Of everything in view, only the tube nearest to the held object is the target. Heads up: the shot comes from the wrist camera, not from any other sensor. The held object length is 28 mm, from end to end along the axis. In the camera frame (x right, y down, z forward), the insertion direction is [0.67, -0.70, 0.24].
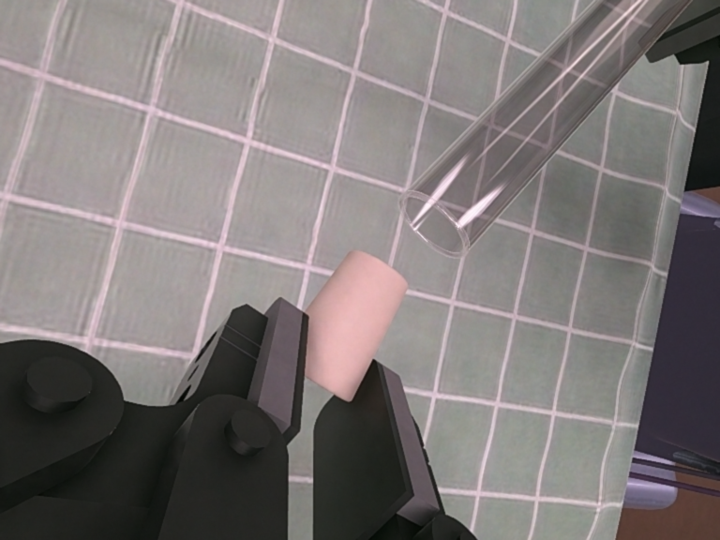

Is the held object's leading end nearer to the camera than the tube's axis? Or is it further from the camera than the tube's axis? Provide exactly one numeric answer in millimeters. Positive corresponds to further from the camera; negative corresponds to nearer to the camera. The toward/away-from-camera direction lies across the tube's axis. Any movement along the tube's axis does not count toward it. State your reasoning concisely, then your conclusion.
Leading end at (379, 268), tube at (430, 227)
Gap along the axis ≈ 14.2 mm
Pushed straight in, it lands at (420, 225)
Its miss has a component of 5.5 px further from the camera
Scale that way ≈ 1.78 px/mm
Offset = 5.5 / 1.78 = 3.1 mm
Answer: 3.1

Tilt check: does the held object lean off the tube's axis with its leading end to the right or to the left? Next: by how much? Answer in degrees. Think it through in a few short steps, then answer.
Leading end at (379, 268)
20 mm back along its center line: (331, 346)
If it were straight, that would be at (316, 334)
The difference has a component of 18.6 px to the right
At about 4.72 px/mm, that's 18.6 / 4.72 = 3.9 mm
Its rear end leans asin(3.9 / 20) = 11° that way, so its leading end points to the left
Answer: left, 11 deg

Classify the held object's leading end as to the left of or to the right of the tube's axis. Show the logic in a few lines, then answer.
Leading end at (379, 268), tube at (430, 227)
Gap along the axis ≈ 14.2 mm
Pushed straight in, it lands at (420, 225)
Its miss has a component of 9.0 px to the left
Scale that way ≈ 4.42 px/mm
Offset = 9.0 / 4.42 = 2.0 mm
Answer: left
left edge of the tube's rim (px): (402, 201)
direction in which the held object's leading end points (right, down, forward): [0.52, -0.83, 0.22]
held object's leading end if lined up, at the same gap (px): (388, 272)
